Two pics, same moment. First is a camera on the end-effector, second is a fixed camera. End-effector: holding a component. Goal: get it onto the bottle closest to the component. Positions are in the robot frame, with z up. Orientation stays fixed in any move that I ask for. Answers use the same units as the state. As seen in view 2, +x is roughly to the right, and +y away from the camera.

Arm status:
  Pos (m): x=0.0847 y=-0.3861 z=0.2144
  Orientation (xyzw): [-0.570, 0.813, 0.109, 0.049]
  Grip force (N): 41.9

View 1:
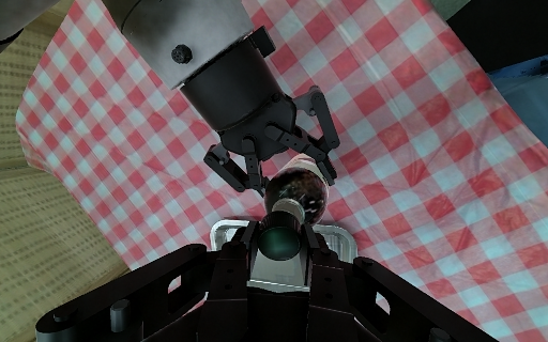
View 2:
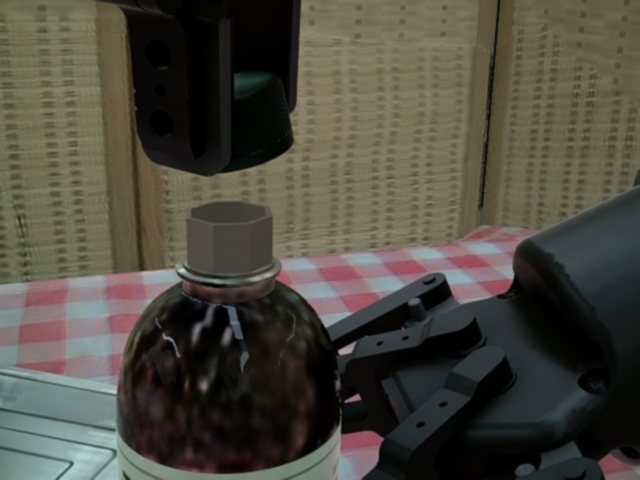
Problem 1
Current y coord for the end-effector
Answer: -0.3861

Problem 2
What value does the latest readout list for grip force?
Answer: 41.9 N
